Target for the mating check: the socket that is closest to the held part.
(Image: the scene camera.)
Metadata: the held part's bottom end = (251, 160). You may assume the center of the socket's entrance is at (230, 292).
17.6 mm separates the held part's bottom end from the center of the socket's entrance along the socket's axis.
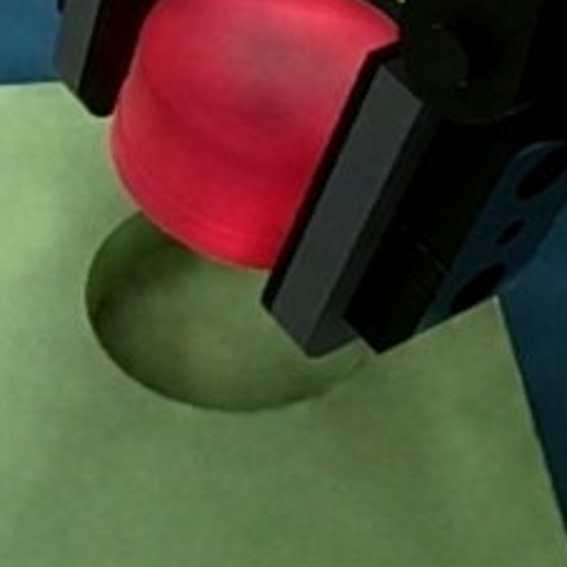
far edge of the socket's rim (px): (232, 187)
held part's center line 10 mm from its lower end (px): (276, 94)
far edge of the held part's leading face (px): (252, 64)
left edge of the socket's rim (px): (85, 286)
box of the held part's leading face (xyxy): [109, 61, 394, 273]
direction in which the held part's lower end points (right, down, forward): [-0.11, 0.72, 0.69]
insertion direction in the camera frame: [0.13, 0.74, 0.67]
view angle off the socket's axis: 40.0°
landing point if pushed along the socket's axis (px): (248, 269)
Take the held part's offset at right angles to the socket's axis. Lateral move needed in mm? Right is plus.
-2.0 mm
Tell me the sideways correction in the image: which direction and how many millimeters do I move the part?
Left, 2.0 mm
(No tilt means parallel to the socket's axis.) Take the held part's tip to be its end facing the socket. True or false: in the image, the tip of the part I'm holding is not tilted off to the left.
False
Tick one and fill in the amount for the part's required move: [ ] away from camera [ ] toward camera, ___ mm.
Toward camera, 3.4 mm
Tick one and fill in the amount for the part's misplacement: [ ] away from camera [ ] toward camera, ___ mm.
Away from camera, 3.4 mm
